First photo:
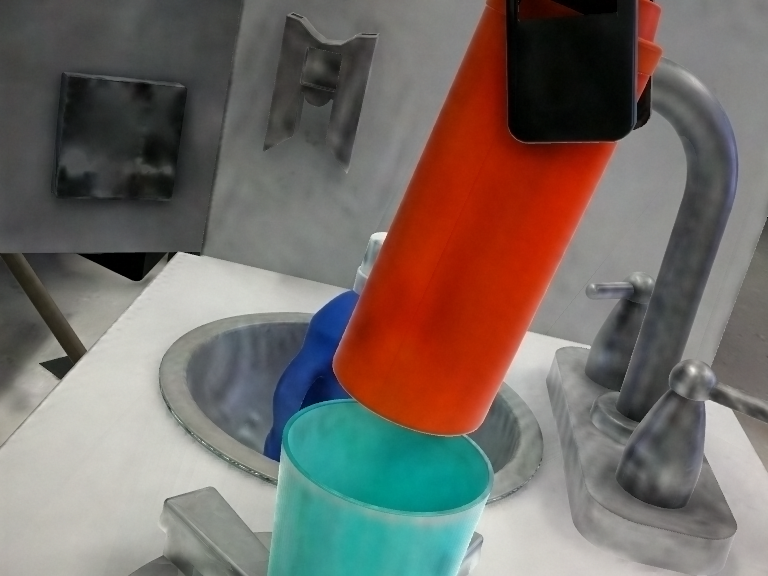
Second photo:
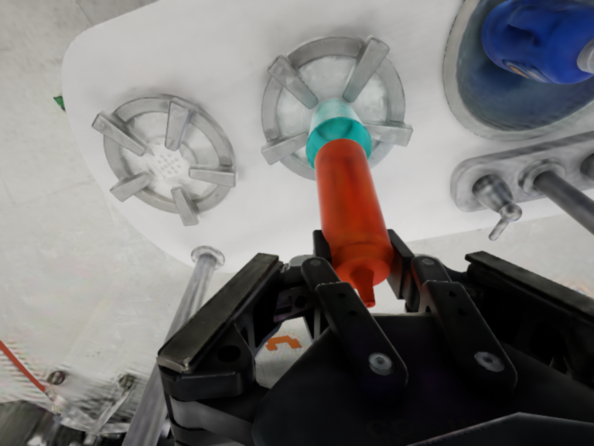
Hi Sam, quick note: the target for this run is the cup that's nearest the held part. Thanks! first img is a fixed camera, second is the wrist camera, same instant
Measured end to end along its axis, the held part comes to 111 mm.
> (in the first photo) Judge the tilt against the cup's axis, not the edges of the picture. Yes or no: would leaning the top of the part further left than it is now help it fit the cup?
yes
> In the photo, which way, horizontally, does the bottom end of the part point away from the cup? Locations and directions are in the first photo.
Left
